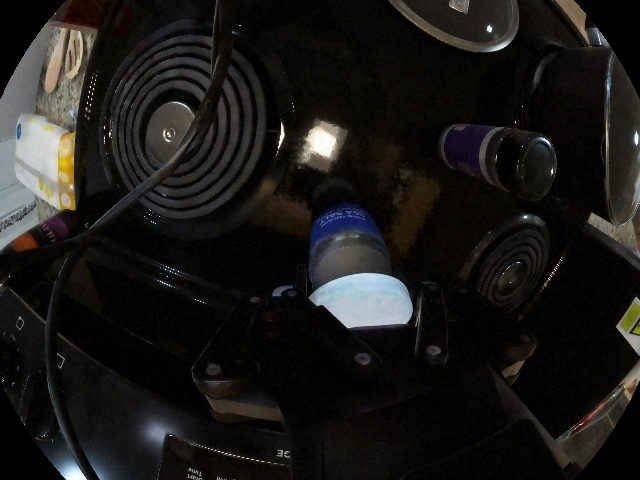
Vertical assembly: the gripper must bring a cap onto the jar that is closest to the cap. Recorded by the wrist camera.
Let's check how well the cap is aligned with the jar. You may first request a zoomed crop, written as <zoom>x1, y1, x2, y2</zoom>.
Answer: <zoom>260, 210, 440, 390</zoom>
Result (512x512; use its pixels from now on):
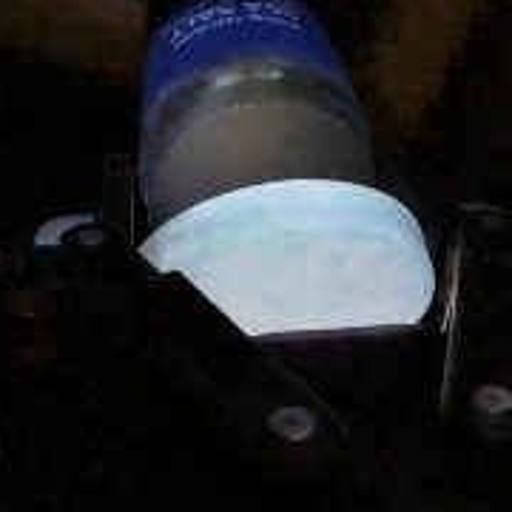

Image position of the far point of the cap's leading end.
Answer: (290, 346)

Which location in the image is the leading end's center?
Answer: (276, 279)

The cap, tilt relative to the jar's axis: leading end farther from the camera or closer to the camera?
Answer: closer

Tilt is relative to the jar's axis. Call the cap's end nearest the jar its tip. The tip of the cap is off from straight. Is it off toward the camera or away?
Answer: toward

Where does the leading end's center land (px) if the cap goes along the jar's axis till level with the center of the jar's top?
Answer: (262, 206)

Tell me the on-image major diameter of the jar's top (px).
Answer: 232 px

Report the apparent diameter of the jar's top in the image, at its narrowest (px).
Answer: 184 px

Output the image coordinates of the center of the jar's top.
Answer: (264, 205)

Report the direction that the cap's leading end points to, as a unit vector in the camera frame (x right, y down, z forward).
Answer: [-0.05, -0.64, 0.77]

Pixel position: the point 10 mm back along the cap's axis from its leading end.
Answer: (283, 318)

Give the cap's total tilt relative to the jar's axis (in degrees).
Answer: 13°
